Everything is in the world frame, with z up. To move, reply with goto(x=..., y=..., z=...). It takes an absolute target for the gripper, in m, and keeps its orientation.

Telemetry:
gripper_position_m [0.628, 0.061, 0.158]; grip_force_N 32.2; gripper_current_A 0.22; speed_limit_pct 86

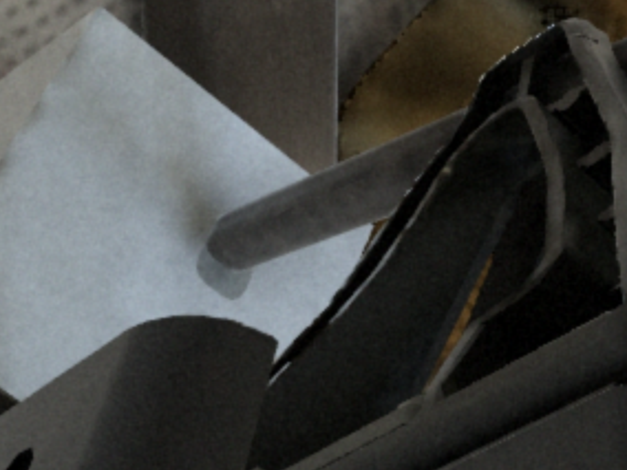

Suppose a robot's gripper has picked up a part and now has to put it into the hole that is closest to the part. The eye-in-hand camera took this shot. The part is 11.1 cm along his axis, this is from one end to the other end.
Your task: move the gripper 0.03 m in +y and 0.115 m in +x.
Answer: goto(x=0.743, y=0.091, z=0.158)
